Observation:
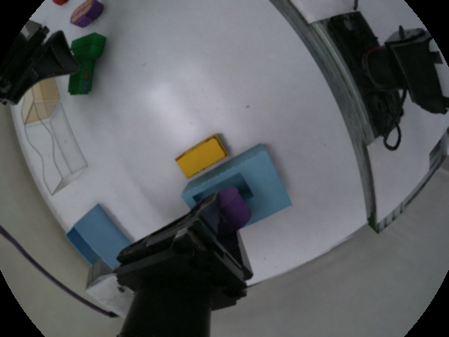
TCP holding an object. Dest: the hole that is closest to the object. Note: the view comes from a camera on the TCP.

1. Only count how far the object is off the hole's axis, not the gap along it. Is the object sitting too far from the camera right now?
Yes
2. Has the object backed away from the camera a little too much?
Yes
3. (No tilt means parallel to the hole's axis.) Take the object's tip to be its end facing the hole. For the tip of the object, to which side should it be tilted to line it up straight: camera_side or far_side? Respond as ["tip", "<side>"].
["tip", "far_side"]
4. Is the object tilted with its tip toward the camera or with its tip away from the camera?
It's tilted 6.2° with its tip toward the camera.
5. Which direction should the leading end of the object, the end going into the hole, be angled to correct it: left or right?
left
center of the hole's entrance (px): (222, 196)
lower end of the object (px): (222, 203)
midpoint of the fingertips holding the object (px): (216, 210)
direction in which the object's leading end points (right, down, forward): [0.15, -0.40, 0.90]
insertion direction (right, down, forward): [0.05, -0.32, 0.95]
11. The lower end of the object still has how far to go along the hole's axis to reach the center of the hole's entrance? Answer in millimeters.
Hard to tell at this size: about 0 to 20 mm. A closer look would help.
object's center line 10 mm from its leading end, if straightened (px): (221, 207)
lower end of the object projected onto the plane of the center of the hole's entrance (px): (222, 201)
